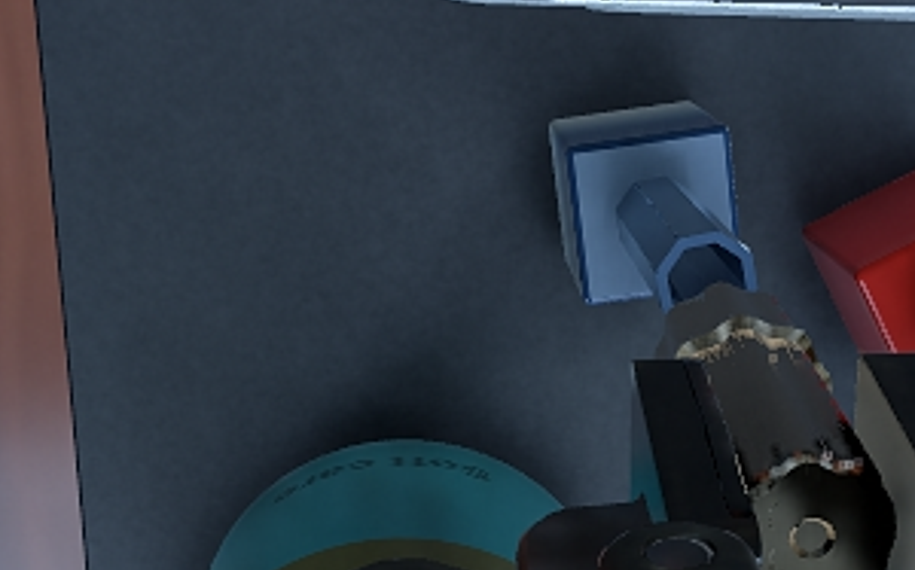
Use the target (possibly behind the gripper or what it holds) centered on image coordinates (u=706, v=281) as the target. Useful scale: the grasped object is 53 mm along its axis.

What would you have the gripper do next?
Tilt the grasped object's back end 5 degrees up in the image, pivoting on its leading end. Move the grasped object 0.0010 m right and 0.0038 m up in the image. Then push it straight on.
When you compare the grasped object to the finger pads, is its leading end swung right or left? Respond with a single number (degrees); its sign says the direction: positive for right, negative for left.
0
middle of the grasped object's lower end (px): (725, 350)
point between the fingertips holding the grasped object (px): (777, 447)
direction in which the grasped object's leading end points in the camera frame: [0.03, -0.32, 0.95]
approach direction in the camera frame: [0.01, -0.25, 0.97]
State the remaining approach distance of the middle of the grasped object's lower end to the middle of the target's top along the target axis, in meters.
Unclear when looking along the axis: roughly 0.0080 to 0.0320 m. A look from the side would settle it.
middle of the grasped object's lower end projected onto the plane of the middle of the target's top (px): (697, 310)
